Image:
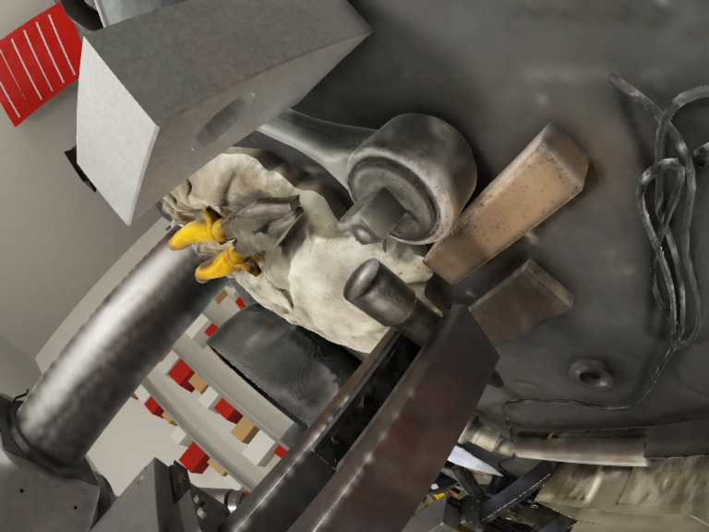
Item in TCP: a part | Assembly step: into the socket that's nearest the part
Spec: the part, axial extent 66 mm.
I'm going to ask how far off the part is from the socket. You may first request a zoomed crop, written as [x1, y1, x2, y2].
[60, 0, 470, 410]
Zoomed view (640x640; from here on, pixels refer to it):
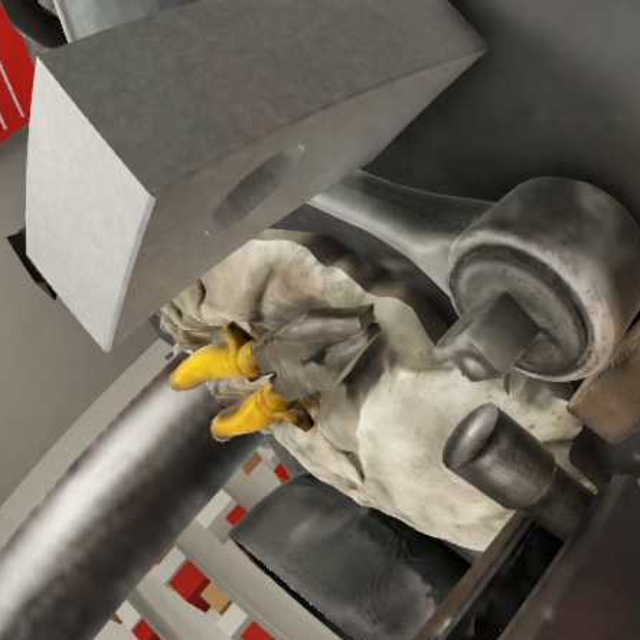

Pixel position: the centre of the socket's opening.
(254, 191)

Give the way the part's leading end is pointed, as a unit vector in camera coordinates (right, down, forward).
[-0.74, -0.57, -0.35]

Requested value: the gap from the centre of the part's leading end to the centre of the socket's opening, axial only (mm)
49.6

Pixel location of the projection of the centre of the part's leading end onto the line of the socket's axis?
(475, 439)

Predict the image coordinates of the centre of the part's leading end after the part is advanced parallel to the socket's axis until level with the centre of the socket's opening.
(256, 196)

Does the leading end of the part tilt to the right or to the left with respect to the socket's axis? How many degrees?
10.2 deg left

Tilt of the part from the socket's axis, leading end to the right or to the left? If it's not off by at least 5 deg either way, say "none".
Left

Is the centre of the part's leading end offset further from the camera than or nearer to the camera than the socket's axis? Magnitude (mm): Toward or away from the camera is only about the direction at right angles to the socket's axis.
3.5 mm further

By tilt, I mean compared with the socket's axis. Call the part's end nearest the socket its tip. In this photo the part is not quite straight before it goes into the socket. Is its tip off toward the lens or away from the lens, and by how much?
Toward the lens, 2.5°

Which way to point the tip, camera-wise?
Away from the camera.
